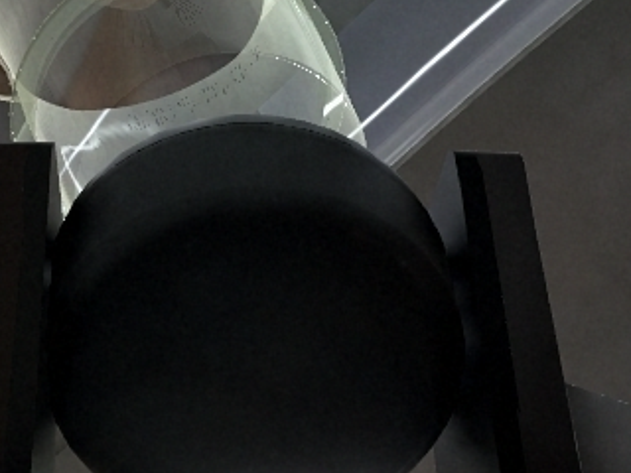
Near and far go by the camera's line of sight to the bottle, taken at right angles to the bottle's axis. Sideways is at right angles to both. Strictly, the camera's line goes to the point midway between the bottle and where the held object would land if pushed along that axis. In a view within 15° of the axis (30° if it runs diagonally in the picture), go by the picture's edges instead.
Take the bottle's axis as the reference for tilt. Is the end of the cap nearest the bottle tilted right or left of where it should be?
right
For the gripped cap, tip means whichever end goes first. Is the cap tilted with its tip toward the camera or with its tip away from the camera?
It's tilted 7.3° with its tip away from the camera.
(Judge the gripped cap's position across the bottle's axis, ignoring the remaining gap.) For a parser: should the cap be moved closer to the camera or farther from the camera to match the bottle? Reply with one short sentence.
It should be moved closer to the camera.
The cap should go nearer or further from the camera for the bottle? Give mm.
Nearer, 8.1 mm.
